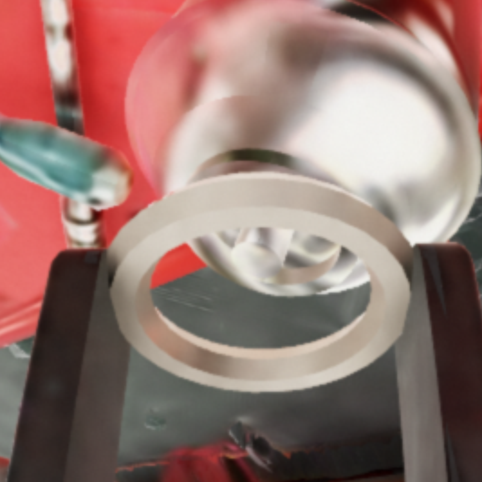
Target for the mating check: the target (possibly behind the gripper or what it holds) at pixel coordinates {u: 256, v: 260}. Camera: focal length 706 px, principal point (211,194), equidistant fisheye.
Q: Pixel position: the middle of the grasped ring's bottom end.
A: (260,281)
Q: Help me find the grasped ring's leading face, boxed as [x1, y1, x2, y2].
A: [110, 166, 411, 364]
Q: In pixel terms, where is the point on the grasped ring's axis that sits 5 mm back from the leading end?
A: (260,311)
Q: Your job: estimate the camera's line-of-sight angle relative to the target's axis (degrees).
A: 51
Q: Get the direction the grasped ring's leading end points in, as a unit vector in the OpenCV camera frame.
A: [0.06, -0.68, 0.73]
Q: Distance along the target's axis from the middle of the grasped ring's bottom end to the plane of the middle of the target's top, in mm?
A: 11.5 mm
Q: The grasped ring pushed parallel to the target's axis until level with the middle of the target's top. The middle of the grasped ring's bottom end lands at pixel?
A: (282,221)
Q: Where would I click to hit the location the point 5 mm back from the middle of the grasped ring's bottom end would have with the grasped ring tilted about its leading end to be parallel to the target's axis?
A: (250,310)
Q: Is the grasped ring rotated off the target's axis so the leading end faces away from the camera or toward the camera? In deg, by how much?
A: 4° away
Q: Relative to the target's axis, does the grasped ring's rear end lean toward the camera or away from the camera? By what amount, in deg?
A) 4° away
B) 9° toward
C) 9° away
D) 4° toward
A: D
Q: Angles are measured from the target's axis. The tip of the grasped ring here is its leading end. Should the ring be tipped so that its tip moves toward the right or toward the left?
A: Its tip should move toward the right.
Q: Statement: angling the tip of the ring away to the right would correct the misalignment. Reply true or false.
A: true
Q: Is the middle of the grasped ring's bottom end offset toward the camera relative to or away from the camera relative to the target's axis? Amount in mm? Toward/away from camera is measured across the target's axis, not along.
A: 10.3 mm toward
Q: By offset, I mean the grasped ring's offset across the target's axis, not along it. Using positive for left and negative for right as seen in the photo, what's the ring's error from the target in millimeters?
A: -1.6 mm
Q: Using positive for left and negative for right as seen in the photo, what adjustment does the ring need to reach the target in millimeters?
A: +1.6 mm
